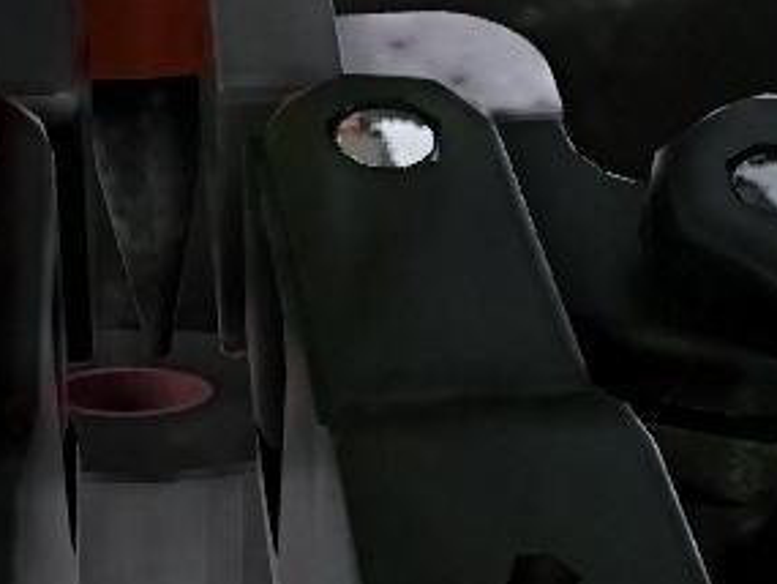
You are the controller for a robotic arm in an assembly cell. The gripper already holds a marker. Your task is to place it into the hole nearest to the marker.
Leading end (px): (160, 357)
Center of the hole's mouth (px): (127, 390)
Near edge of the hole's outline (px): (126, 411)
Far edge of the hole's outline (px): (128, 371)
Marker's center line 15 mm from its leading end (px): (149, 166)
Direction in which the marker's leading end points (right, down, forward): [0.06, 0.98, 0.19]
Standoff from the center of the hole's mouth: 2 mm
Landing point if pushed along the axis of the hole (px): (160, 381)

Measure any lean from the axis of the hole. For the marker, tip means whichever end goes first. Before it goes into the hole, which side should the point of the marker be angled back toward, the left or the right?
It should be angled back toward the left.

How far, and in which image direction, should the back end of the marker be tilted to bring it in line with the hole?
3° to the right
